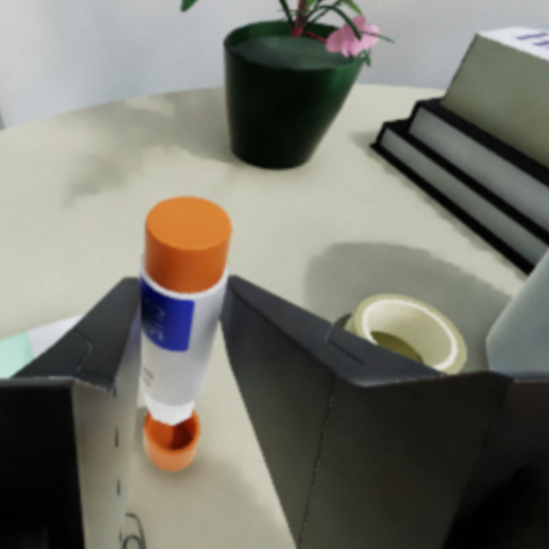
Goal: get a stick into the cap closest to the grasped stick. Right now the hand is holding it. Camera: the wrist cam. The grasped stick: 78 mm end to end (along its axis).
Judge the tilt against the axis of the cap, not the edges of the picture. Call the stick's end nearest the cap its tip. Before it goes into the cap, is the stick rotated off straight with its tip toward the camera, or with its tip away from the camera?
It's rotated with its tip toward the camera.
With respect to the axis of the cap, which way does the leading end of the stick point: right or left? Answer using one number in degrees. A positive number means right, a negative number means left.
-0.6
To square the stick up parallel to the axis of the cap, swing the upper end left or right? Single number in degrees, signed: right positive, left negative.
-0.6
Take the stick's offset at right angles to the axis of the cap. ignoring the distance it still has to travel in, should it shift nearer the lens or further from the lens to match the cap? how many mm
further from the lens, 2.4 mm
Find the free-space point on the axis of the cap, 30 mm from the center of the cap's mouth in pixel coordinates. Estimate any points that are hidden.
[175, 388]
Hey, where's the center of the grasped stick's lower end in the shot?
[169, 400]
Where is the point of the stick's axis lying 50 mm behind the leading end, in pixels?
[179, 305]
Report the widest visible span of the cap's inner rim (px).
50 px
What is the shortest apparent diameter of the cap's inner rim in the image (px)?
46 px
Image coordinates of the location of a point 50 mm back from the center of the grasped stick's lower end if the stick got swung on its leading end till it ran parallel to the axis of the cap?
[177, 310]
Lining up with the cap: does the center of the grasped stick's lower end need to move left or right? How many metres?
right, 0.0016 m
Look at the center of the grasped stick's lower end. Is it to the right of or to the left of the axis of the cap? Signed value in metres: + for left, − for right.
+0.0016
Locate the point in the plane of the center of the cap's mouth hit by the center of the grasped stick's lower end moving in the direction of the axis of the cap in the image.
[167, 431]
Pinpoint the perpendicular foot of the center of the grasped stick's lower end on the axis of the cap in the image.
[175, 394]
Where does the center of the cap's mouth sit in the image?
[172, 425]
